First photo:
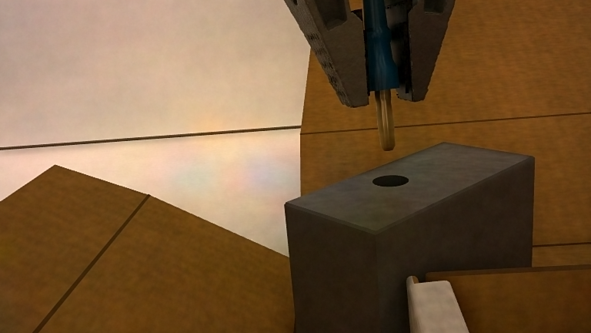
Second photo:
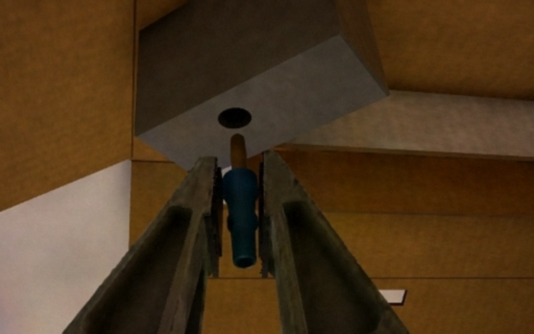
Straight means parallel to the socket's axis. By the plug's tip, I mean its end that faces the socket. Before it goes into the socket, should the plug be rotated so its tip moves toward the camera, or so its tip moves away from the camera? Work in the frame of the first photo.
It should be rotated so its tip moves away from the camera.

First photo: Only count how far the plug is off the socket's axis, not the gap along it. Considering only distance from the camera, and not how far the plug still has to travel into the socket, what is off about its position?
It is too far from the camera

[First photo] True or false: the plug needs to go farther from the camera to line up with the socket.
False

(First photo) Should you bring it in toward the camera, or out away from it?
In toward the camera

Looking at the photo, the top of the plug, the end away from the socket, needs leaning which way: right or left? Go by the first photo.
right

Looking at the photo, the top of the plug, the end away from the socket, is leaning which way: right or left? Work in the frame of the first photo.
left
